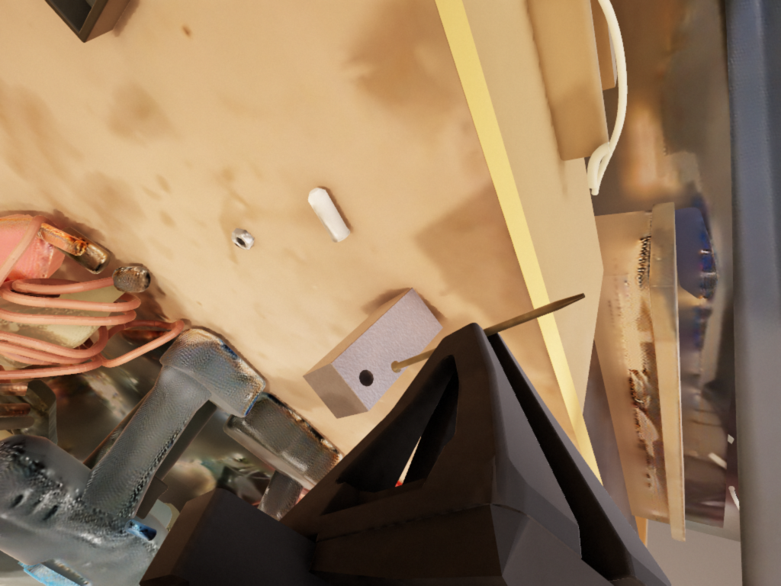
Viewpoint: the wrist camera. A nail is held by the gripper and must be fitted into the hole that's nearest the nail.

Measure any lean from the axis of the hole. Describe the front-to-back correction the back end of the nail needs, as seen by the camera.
Leaning toward the camera
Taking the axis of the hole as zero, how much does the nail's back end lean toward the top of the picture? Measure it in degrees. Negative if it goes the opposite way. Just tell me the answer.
1
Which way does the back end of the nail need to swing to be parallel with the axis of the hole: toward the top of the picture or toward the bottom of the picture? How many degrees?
Down, 1°
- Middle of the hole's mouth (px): [366, 378]
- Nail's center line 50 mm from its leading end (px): [498, 327]
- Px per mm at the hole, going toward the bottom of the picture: 2.4
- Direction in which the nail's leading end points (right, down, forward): [-0.64, 0.36, 0.68]
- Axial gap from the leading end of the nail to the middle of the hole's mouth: 22.0 mm
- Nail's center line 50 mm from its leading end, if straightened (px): [486, 334]
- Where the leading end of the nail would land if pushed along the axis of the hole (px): [366, 377]
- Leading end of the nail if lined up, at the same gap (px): [394, 368]
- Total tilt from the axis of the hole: 8°
